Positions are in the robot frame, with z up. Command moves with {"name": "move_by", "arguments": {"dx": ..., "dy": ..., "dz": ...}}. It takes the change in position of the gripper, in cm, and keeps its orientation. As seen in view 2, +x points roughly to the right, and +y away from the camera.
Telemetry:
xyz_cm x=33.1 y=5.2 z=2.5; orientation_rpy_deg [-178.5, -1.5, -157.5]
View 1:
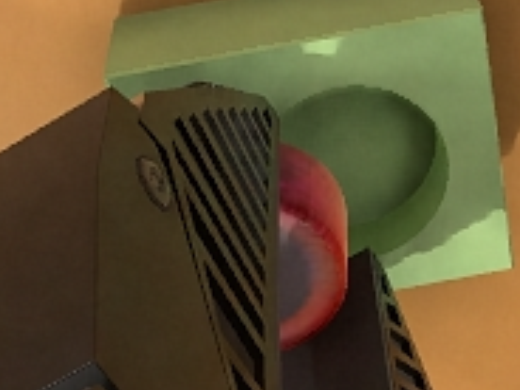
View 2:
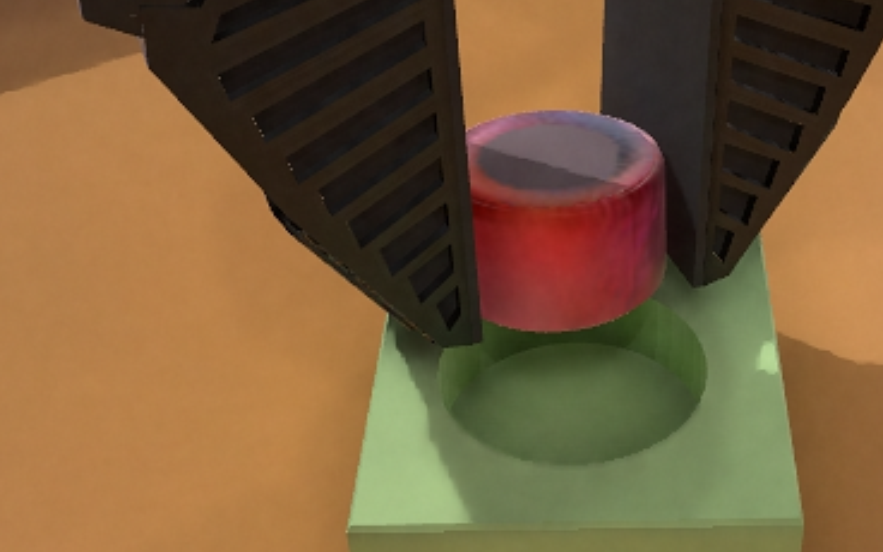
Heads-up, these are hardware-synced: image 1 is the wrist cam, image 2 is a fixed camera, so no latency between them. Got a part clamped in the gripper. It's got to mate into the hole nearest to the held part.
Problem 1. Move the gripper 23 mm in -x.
{"name": "move_by", "arguments": {"dx": -2.3, "dy": 0.0, "dz": 0.0}}
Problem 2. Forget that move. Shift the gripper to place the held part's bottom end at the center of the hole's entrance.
{"name": "move_by", "arguments": {"dx": 0.2, "dy": -1.4, "dz": -0.1}}
